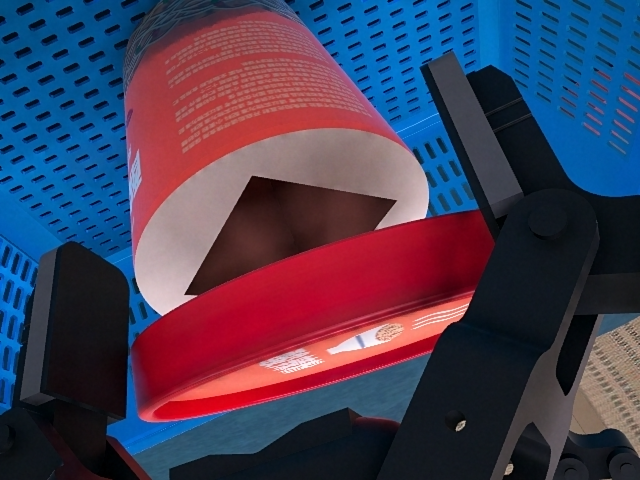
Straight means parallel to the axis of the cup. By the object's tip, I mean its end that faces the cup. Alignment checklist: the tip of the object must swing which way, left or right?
left
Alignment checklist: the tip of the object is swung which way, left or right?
right
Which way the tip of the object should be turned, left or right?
It should be turned to the left.
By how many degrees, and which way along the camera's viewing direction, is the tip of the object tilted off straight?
18.4° toward the camera
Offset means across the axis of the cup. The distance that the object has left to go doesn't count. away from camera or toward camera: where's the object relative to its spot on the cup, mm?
toward camera, 31 mm
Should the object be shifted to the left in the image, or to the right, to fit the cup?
It should be shifted to the left.
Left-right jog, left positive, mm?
10 mm
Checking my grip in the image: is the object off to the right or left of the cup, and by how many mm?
Right, 10 mm
